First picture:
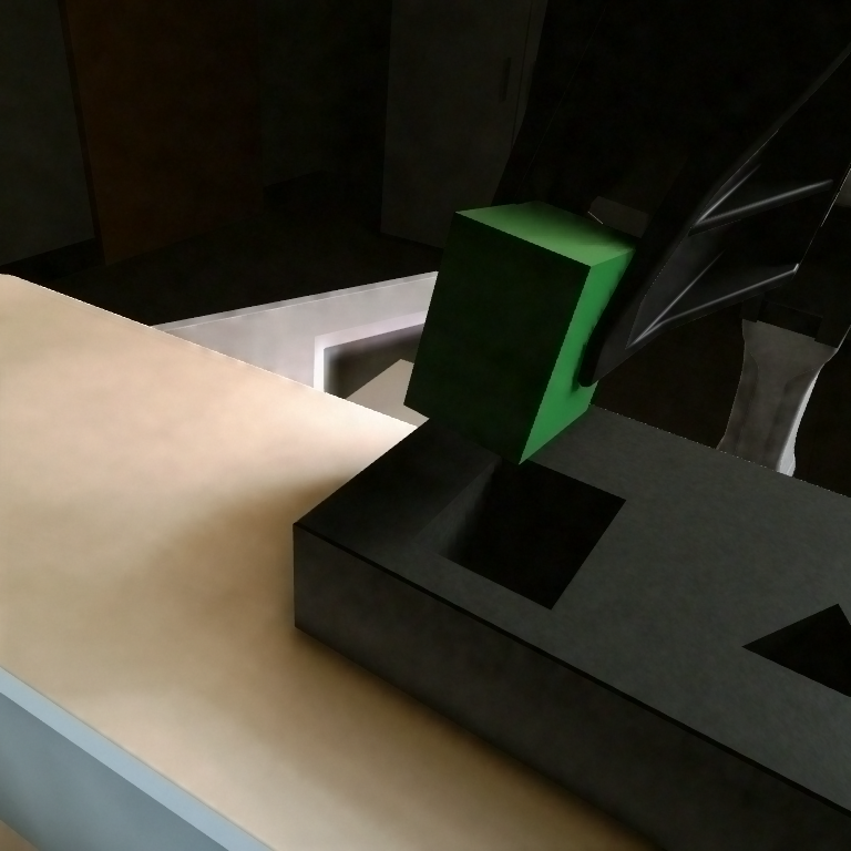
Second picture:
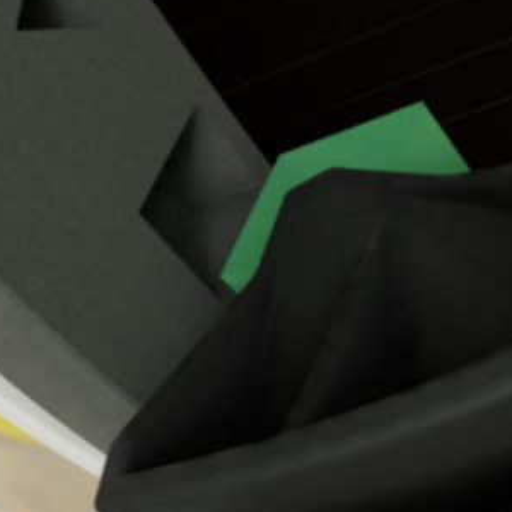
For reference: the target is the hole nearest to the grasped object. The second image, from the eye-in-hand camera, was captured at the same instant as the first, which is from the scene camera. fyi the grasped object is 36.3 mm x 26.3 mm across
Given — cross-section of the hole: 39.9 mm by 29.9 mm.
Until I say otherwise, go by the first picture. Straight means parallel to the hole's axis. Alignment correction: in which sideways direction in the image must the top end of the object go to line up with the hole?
Left

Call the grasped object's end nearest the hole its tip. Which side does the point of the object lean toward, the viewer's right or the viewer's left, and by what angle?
The viewer's left, 8.3°

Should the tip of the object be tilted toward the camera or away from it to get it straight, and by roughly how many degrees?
Away from the camera, 5.1°

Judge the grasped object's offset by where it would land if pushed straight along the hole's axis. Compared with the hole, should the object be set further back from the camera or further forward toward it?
Further forward

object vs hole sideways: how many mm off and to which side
9 mm, left
